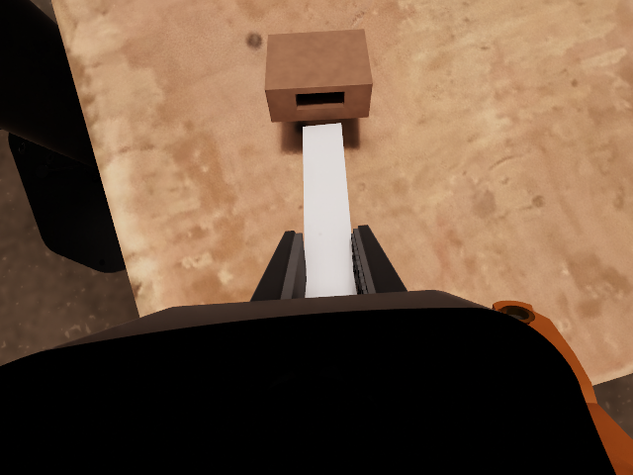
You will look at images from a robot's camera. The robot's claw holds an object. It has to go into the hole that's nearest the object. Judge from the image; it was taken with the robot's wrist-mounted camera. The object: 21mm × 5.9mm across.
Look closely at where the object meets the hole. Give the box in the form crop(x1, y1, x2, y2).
crop(260, 40, 460, 240)
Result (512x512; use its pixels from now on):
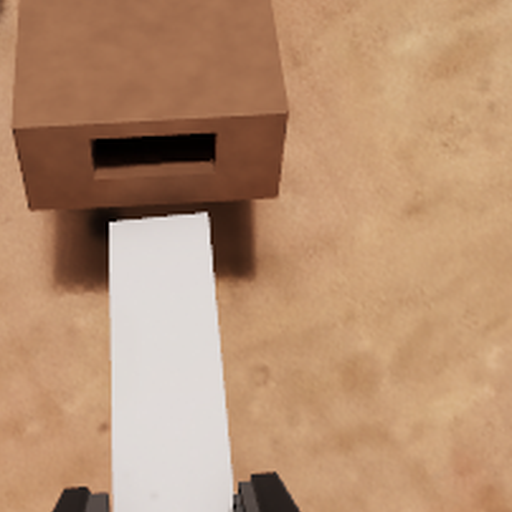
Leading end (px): (159, 227)
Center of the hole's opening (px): (153, 156)
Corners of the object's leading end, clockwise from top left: (109, 222), (207, 212), (208, 233), (112, 242)
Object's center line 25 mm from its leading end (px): (164, 317)
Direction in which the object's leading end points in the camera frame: [-0.03, -0.88, 0.48]
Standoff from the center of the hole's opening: 4.5 mm
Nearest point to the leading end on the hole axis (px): (154, 172)
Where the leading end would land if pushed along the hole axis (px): (158, 212)
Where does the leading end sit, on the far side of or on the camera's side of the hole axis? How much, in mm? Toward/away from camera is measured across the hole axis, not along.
15.0 mm to the far side
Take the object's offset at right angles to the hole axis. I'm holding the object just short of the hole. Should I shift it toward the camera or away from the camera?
I should shift it toward the camera.
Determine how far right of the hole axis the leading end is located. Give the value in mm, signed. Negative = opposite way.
0.4
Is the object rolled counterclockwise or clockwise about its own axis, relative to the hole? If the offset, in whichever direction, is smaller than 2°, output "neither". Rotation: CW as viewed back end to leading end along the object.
Counterclockwise
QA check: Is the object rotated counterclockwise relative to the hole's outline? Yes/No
Yes
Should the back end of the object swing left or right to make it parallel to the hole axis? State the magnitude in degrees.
0°
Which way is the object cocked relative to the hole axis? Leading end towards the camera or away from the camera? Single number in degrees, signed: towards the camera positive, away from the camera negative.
-1
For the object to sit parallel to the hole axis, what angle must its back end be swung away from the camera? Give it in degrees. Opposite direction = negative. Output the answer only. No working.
1
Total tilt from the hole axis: 1°
